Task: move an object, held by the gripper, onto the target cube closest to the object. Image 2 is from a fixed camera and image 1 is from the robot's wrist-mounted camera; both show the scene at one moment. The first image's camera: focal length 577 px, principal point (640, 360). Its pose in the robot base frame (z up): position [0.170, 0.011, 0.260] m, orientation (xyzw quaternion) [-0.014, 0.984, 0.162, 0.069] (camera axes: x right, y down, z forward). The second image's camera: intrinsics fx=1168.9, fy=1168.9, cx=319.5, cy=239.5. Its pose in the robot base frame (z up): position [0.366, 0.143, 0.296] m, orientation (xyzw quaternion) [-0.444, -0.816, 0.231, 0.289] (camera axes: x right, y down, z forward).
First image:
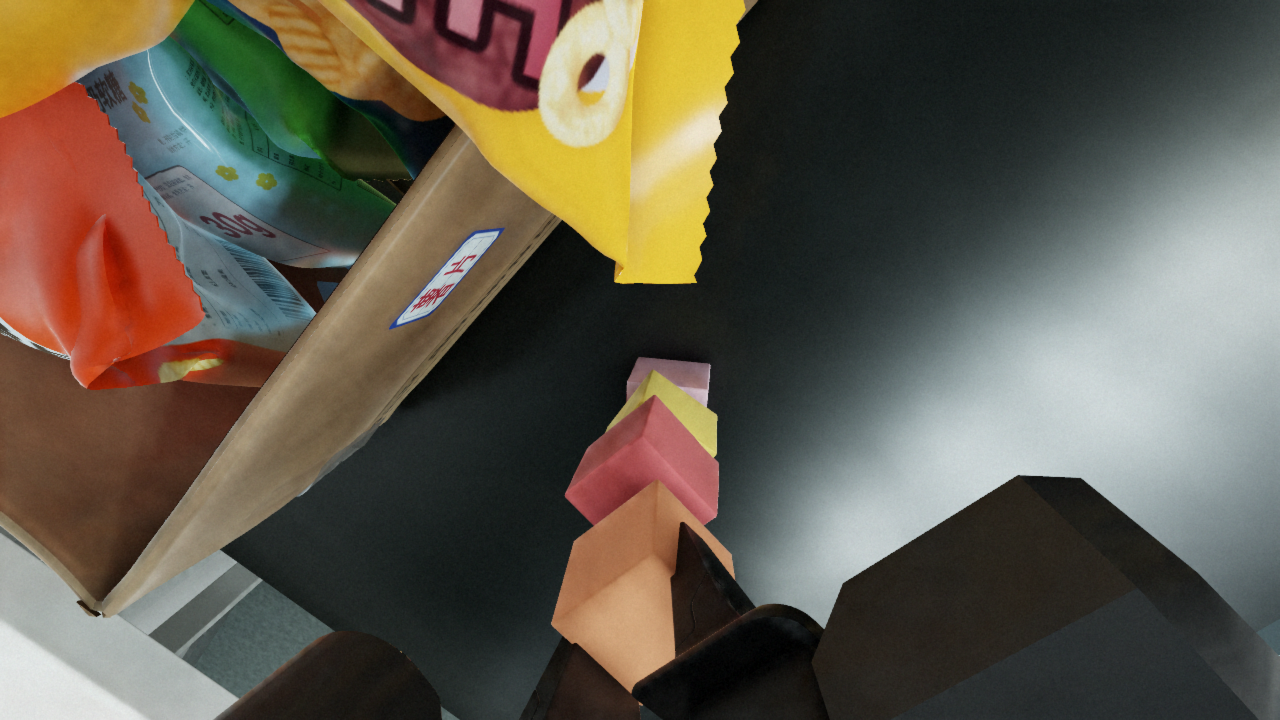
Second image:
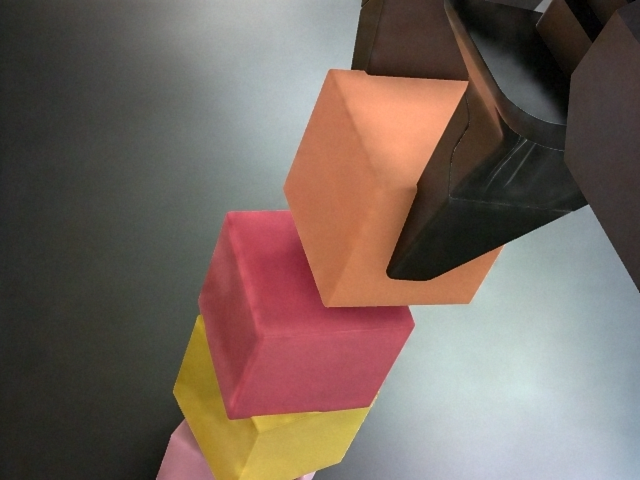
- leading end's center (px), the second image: (374, 246)
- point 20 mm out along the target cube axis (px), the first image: (629, 545)
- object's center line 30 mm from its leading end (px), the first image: (647, 619)
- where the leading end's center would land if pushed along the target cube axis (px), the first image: (655, 530)
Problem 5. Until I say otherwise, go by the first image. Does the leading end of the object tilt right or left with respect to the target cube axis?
left
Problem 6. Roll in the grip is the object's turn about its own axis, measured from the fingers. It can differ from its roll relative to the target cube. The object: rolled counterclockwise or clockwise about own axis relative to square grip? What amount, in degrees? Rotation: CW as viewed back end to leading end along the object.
0°
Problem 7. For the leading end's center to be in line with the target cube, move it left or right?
left
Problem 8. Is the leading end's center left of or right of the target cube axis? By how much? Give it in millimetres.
right, 7 mm
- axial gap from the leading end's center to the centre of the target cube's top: 9 mm
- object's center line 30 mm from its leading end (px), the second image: (422, 146)
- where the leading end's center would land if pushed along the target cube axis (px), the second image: (362, 271)
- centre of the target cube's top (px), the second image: (320, 267)
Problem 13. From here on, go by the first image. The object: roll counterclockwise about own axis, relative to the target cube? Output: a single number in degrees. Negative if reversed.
-1
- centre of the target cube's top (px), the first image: (639, 506)
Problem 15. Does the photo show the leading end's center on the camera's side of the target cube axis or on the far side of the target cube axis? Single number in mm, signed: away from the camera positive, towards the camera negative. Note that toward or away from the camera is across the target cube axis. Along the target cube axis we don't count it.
7
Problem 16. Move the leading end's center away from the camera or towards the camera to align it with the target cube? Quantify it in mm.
towards, 7 mm
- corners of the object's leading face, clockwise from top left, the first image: (572, 540), (657, 476), (732, 553), (647, 611)
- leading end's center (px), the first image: (652, 547)
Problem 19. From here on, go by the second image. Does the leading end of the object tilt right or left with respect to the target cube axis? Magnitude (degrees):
0°
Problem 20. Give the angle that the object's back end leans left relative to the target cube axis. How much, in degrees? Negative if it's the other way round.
0
